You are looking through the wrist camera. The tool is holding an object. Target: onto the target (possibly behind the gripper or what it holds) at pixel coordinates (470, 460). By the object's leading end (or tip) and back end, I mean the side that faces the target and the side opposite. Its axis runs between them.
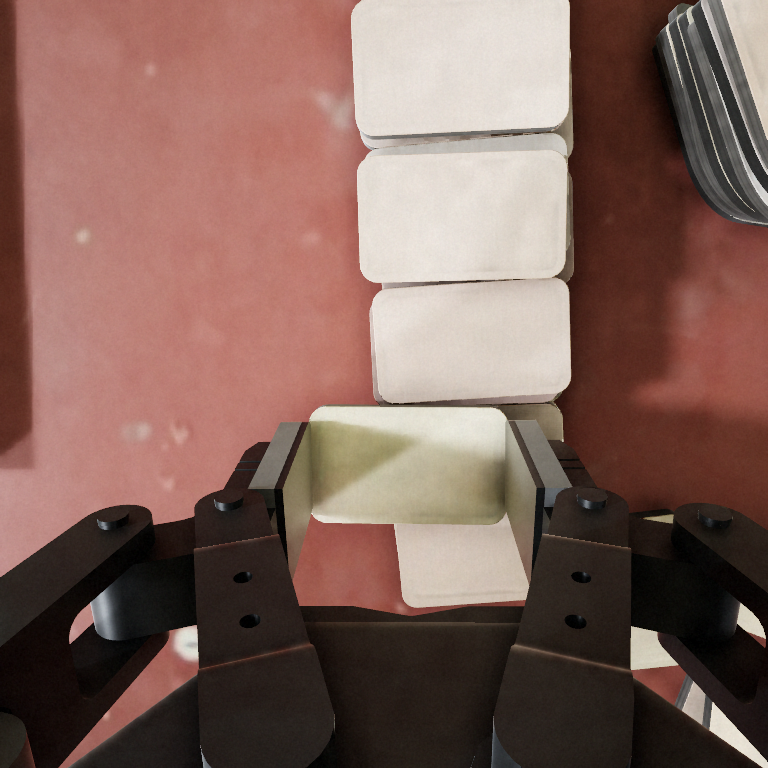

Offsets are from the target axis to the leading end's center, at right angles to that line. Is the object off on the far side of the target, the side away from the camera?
No
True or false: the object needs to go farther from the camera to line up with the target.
True
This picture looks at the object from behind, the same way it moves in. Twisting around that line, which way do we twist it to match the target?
Counterclockwise.
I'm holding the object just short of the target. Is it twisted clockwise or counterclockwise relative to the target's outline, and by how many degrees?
Clockwise, 3 degrees.
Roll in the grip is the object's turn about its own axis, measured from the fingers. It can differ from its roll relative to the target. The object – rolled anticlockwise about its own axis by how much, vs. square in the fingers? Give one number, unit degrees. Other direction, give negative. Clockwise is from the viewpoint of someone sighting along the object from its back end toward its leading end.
-1
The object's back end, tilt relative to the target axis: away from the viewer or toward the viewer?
Toward
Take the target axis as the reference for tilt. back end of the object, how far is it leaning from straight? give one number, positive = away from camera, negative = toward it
-5°
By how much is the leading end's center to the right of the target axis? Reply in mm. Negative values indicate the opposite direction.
-15.7
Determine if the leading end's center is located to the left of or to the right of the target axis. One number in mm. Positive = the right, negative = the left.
-15.7
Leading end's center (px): (407, 461)
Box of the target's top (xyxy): [375, 402, 563, 516]
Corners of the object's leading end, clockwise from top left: (311, 404), (505, 405), (503, 519), (312, 517)
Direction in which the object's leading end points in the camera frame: [0.03, -0.09, 1.00]
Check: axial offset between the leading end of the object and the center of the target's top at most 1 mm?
No
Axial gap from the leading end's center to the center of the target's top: 8.6 mm
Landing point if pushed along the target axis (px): (407, 452)
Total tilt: 5°
